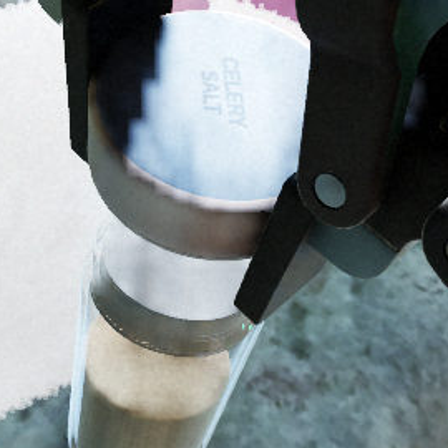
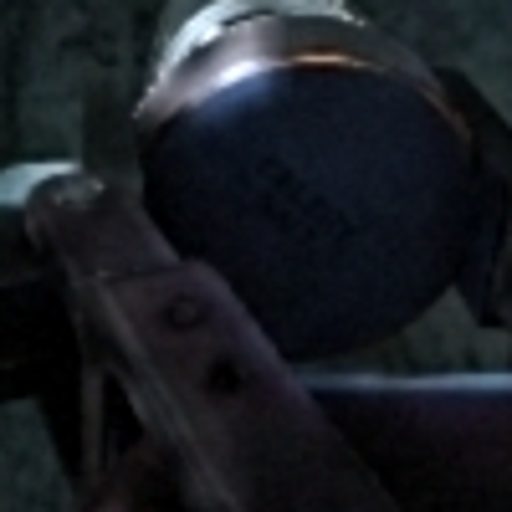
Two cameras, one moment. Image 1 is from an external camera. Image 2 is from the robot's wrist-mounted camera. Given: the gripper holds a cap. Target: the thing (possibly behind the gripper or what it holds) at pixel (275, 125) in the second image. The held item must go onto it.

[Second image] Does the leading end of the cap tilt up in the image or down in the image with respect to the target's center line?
Up
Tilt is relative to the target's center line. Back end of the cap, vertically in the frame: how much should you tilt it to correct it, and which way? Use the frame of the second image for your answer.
11°, up
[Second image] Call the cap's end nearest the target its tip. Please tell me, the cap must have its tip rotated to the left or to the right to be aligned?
To the right.
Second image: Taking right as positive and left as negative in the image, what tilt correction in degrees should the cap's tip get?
5°
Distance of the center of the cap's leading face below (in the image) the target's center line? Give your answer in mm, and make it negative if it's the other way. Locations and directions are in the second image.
0.4
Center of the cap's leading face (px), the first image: (209, 162)
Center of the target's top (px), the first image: (185, 252)
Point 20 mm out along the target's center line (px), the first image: (205, 176)
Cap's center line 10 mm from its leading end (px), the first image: (219, 120)
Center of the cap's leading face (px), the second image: (287, 166)
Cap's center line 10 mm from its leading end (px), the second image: (300, 200)
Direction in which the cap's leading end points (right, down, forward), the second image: [-0.01, -0.35, 0.94]
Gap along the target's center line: 23.5 mm
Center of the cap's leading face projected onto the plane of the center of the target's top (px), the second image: (276, 127)
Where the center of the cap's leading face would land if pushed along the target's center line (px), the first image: (184, 253)
